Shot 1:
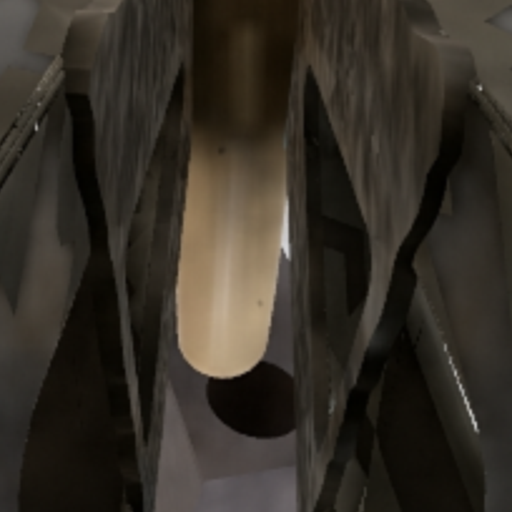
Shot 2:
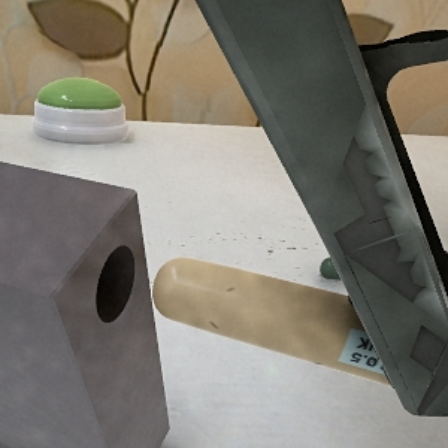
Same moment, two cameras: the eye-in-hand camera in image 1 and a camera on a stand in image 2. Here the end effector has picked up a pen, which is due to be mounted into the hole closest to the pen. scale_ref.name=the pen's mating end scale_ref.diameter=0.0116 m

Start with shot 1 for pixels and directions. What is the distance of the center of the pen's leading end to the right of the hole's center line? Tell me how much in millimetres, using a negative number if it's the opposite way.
-5.3
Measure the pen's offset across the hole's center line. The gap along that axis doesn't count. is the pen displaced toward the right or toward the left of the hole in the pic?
toward the left
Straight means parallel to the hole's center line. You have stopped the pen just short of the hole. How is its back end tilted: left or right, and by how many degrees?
Left, 10°
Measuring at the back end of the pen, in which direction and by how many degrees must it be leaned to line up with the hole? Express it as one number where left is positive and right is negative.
-10°
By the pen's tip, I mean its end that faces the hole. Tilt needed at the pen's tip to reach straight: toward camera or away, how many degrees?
Away, 3°
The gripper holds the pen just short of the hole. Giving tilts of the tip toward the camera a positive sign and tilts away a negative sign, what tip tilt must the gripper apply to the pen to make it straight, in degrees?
-3°
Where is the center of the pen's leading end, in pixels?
[221, 362]
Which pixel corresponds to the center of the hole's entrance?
[256, 396]
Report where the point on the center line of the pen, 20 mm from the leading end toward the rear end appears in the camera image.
[230, 220]
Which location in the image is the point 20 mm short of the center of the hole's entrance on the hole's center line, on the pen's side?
[299, 276]
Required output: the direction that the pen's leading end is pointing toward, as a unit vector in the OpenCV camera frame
[-0.07, 0.81, 0.58]
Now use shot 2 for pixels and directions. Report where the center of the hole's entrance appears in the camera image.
[116, 284]
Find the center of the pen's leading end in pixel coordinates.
[155, 282]
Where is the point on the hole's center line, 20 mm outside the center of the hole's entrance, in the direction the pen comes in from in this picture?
[236, 318]
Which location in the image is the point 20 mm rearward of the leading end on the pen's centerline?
[275, 315]
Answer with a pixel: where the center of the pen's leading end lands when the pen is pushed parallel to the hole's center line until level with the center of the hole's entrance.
[132, 276]
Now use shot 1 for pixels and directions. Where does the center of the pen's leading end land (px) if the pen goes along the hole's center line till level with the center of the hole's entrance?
[214, 386]
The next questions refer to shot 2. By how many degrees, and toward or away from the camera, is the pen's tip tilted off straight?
10 degrees, toward the camera.
